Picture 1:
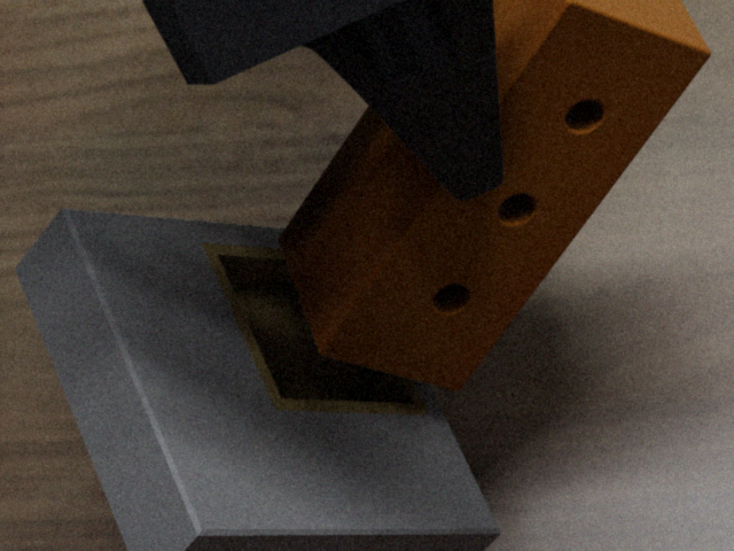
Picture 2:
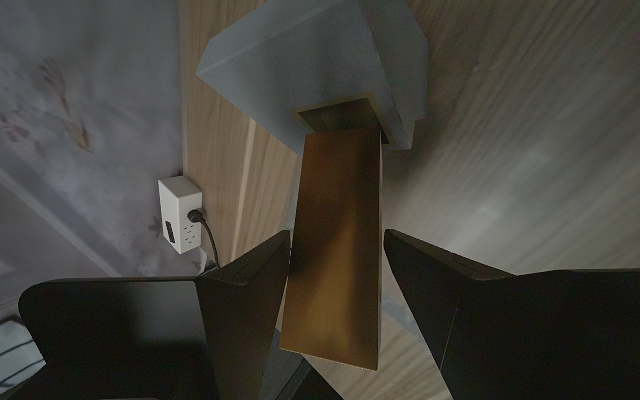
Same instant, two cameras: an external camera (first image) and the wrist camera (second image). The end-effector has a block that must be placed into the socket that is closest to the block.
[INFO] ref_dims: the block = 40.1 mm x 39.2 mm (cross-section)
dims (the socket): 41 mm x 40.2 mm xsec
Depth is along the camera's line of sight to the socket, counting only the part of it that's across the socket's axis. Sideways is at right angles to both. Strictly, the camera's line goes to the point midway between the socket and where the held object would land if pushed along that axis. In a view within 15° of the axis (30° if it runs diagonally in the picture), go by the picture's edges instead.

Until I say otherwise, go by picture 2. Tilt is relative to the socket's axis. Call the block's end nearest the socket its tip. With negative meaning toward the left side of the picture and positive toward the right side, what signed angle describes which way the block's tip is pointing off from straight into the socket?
-8°
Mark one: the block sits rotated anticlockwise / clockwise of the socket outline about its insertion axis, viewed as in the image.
clockwise
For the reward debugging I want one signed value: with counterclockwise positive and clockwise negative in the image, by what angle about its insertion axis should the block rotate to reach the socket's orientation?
14°
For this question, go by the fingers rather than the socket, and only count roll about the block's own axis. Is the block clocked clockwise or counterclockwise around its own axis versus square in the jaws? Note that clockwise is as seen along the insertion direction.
Counterclockwise
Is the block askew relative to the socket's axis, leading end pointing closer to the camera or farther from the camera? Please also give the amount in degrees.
3° farther
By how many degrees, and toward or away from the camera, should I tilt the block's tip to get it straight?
3 degrees, toward the camera.
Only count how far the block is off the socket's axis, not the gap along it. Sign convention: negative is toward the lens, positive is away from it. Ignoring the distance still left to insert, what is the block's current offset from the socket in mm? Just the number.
8.9
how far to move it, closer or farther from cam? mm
closer, 8.9 mm
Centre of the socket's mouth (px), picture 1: [315, 329]
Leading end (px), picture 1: [367, 316]
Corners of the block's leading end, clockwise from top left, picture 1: [275, 239], [412, 279], [459, 393], [318, 355]
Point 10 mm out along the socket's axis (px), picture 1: [339, 303]
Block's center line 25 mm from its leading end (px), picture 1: [422, 238]
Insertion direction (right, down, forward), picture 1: [-0.55, 0.61, 0.56]
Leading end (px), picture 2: [347, 148]
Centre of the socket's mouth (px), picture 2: [345, 128]
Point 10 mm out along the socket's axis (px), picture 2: [341, 144]
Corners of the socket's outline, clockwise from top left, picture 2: [297, 112], [367, 97], [390, 143], [331, 148]
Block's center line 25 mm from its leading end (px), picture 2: [345, 187]
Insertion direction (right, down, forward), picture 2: [0.22, -0.95, 0.22]
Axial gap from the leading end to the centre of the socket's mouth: 7.7 mm
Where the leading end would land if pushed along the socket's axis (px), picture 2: [349, 137]
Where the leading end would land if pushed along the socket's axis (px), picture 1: [349, 336]
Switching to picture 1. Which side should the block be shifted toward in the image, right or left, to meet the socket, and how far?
Left, 6.8 mm
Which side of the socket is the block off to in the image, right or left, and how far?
Right, 6.8 mm
